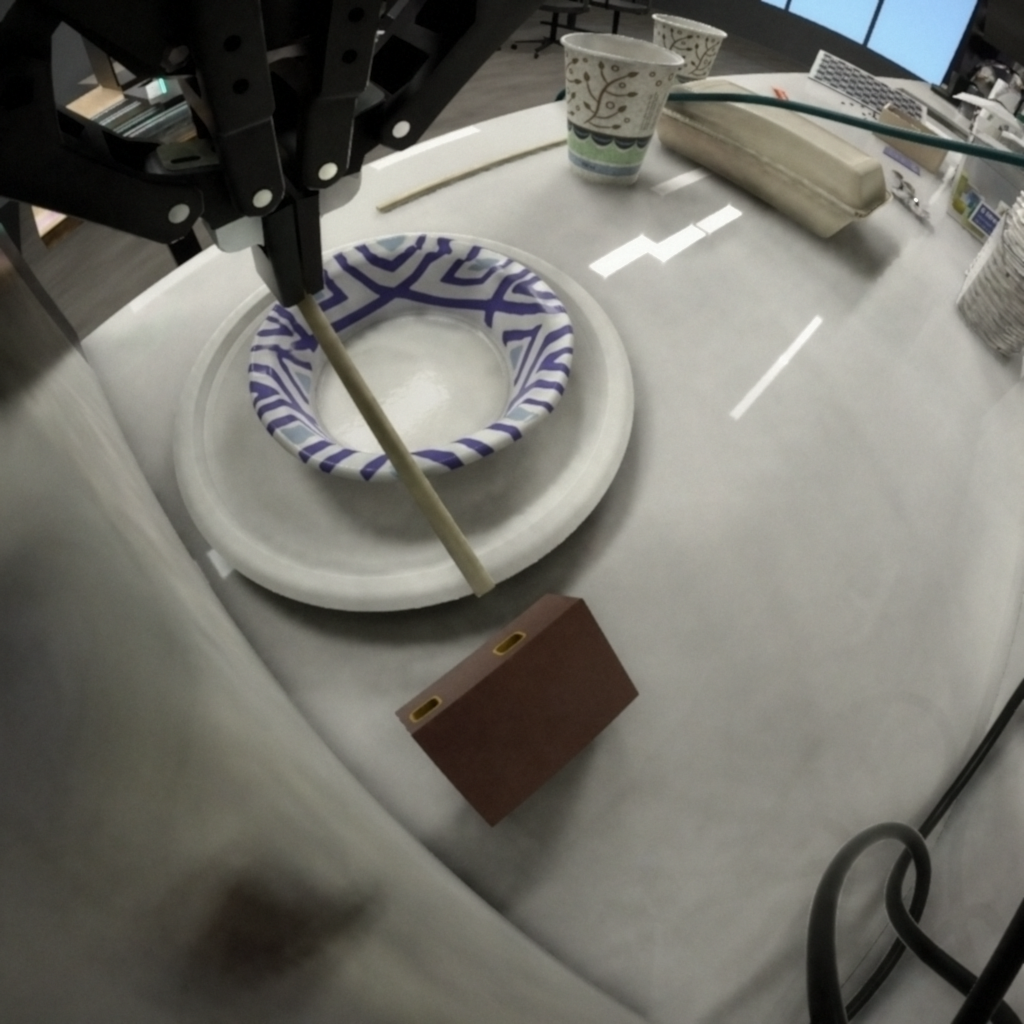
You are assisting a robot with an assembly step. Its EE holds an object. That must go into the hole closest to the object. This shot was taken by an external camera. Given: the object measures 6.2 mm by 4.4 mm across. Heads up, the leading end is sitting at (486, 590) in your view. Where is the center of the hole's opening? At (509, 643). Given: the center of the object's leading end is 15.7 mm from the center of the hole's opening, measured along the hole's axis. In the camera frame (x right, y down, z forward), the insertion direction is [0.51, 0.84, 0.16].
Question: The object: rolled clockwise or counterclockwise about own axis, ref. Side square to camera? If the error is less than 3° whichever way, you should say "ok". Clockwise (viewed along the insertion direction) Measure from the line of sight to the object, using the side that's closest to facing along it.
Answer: Clockwise

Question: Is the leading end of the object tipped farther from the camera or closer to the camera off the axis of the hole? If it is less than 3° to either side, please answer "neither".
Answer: neither

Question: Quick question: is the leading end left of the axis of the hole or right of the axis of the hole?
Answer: Right

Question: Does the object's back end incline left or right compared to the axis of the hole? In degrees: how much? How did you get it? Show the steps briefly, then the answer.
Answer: Leading end at (486, 590)
50 mm back along its center line: (389, 440)
If it were straight, that would be at (391, 439)
The difference has a component of 2.4 px left
At about 3.65 px/mm, that's 2.4 / 3.65 = 0.7 mm
Its back end leans asin(0.7 / 50) = 1° that way, so its leading end points right
=> Left, 1°

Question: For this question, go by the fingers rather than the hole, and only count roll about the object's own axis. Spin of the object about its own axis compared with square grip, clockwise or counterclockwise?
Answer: Clockwise

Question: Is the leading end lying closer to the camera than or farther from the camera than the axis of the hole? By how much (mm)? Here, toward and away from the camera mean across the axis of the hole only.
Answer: Farther, 4.0 mm

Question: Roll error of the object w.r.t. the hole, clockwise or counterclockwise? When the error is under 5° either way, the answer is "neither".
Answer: Clockwise

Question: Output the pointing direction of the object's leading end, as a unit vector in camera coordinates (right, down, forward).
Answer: [0.52, 0.84, 0.16]

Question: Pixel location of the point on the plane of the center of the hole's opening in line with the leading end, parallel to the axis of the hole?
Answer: (514, 633)
